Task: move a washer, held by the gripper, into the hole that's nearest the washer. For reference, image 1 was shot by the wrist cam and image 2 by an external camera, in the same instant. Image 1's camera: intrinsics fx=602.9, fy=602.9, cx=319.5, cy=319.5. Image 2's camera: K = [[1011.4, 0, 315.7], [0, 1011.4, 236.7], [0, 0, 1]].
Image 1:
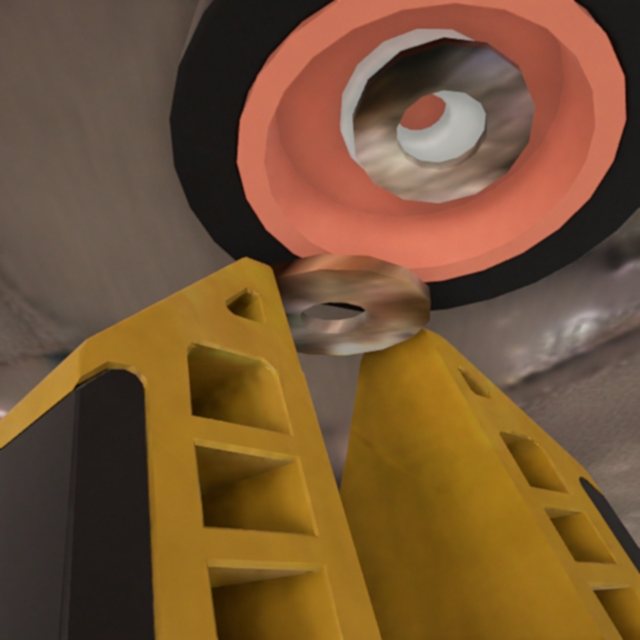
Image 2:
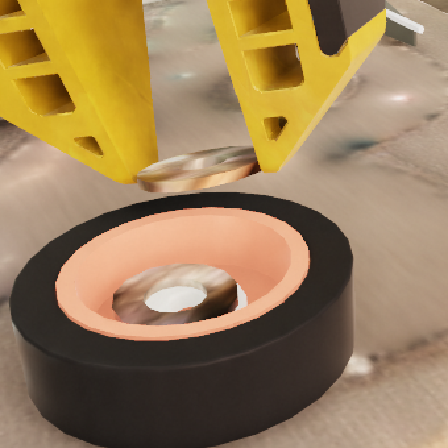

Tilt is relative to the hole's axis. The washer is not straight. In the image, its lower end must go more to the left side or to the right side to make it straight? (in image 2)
left

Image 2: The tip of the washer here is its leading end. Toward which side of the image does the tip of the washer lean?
Right

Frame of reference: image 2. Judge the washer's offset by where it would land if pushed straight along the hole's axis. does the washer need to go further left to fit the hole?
yes

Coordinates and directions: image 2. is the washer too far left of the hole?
no

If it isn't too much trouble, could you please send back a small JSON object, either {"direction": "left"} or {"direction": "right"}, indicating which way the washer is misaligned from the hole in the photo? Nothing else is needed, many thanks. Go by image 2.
{"direction": "right"}

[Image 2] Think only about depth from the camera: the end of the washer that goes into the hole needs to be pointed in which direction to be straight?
Away from the camera

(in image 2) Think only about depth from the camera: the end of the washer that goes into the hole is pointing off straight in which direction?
Toward the camera

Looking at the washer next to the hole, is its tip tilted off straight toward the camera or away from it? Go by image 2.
Its tip is tilted off toward the camera.

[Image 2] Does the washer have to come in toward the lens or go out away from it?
in
